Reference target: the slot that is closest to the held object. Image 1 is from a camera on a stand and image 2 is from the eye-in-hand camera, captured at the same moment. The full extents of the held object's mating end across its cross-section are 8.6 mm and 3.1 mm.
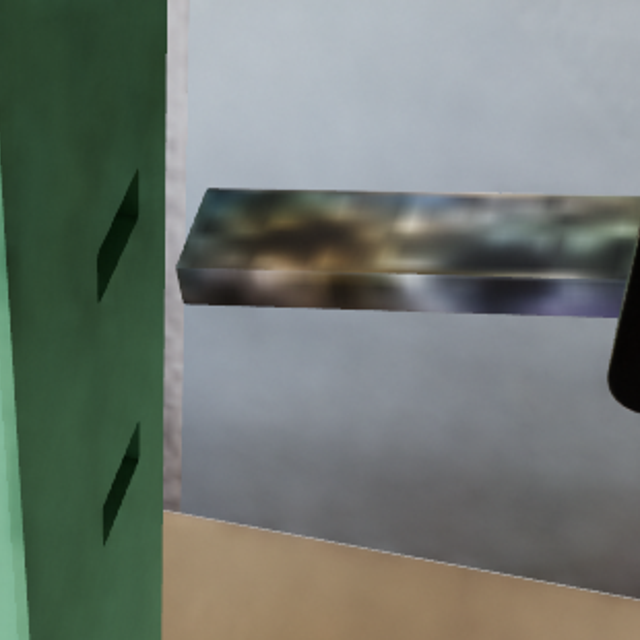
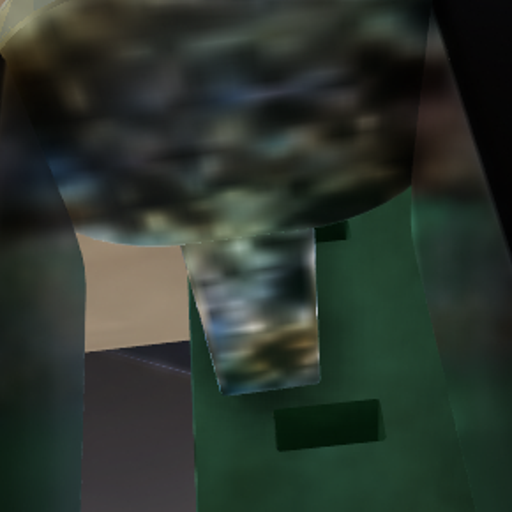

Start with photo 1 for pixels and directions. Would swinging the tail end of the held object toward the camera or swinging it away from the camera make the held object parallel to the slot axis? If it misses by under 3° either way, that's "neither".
away
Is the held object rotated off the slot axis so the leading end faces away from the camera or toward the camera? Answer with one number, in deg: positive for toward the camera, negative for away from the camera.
-7
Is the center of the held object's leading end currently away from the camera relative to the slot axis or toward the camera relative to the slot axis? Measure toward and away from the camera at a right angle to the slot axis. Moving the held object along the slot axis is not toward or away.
away
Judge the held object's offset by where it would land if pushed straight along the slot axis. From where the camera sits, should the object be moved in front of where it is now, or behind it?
in front
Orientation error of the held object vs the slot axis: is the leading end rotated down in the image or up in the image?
down
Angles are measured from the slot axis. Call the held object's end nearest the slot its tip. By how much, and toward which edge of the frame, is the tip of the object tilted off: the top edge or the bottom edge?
8° toward the bottom edge
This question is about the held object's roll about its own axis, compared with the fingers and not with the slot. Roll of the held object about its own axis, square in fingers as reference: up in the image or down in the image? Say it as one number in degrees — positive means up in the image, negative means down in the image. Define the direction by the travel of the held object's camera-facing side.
-1
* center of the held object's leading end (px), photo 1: [194, 245]
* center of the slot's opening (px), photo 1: [118, 235]
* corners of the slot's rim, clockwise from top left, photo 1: [138, 165], [138, 216], [98, 306], [96, 255]
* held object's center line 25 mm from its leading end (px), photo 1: [579, 256]
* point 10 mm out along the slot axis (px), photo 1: [274, 264]
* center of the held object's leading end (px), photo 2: [268, 373]
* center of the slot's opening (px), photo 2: [328, 424]
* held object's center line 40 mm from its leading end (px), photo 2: [234, 119]
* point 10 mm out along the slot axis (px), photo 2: [325, 363]
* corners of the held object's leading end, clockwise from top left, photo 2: [217, 362], [315, 349], [320, 384], [221, 397]
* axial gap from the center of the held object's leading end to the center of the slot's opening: 3.8 mm
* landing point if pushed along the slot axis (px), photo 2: [271, 395]
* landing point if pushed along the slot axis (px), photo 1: [138, 235]
